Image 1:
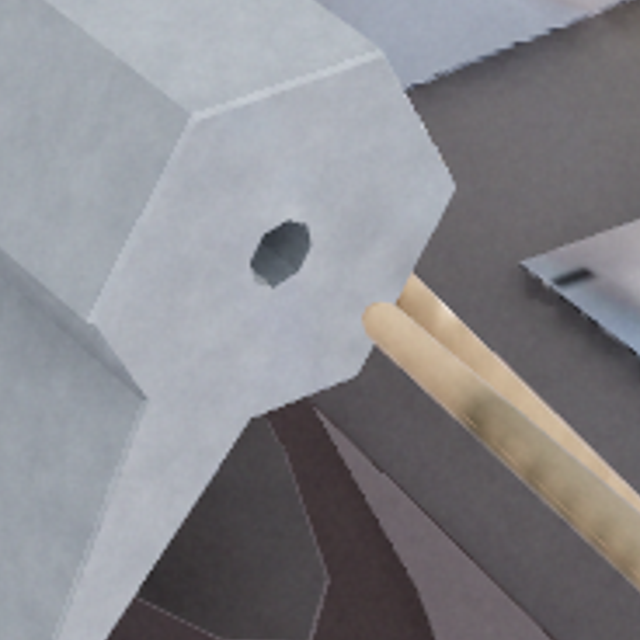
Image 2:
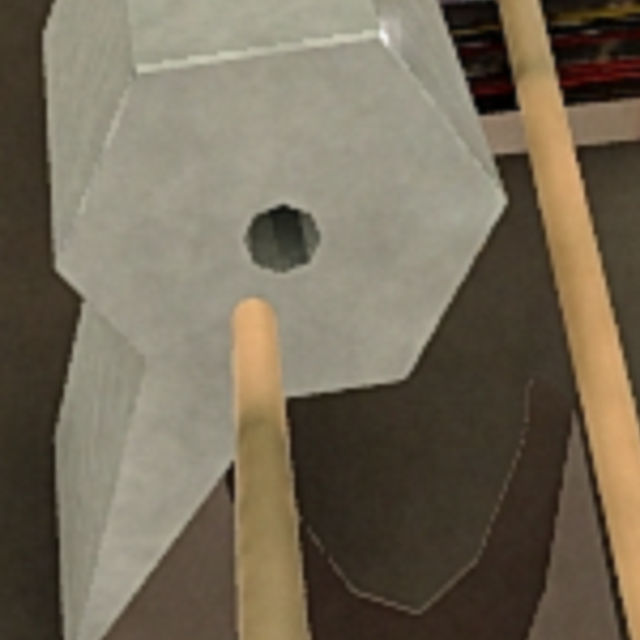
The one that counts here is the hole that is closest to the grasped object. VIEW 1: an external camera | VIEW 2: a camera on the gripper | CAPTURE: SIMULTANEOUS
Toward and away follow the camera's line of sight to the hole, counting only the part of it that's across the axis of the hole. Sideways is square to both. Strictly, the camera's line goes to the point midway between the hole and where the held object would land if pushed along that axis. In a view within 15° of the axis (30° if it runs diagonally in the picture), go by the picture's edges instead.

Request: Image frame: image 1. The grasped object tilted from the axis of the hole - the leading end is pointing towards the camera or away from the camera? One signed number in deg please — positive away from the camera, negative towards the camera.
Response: 3

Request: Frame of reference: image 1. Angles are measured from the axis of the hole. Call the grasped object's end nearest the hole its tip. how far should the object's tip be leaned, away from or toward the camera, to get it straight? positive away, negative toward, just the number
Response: -3°

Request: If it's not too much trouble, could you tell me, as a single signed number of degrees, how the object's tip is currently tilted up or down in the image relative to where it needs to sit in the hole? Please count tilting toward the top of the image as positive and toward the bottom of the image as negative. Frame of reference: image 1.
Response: +2°

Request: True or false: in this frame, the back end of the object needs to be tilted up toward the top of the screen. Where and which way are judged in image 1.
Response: True

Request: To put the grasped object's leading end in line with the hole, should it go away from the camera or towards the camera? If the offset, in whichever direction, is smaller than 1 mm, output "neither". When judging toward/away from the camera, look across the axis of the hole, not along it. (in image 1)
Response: Away

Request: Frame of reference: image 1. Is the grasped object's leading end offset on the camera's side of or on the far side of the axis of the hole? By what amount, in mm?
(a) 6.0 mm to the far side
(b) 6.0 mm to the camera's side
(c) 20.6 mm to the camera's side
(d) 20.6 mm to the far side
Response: b
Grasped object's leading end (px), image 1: (372, 313)
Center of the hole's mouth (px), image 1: (281, 253)
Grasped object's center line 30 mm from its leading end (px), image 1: (604, 519)
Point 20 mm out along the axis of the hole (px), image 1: (433, 376)
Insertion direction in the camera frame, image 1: [-0.62, -0.49, 0.61]
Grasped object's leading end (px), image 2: (253, 308)
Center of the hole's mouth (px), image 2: (282, 239)
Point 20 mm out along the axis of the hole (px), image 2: (311, 388)
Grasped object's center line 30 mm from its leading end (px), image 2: (270, 585)
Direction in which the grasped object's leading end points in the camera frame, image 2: [-0.07, -0.75, 0.66]
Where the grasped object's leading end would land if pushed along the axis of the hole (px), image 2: (233, 191)
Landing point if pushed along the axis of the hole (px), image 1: (250, 215)

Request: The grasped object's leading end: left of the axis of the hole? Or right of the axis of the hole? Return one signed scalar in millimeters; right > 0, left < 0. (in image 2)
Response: -3.2

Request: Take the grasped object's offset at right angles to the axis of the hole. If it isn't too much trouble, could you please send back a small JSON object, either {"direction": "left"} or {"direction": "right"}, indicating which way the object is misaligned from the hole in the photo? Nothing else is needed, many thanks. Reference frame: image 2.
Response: {"direction": "left"}
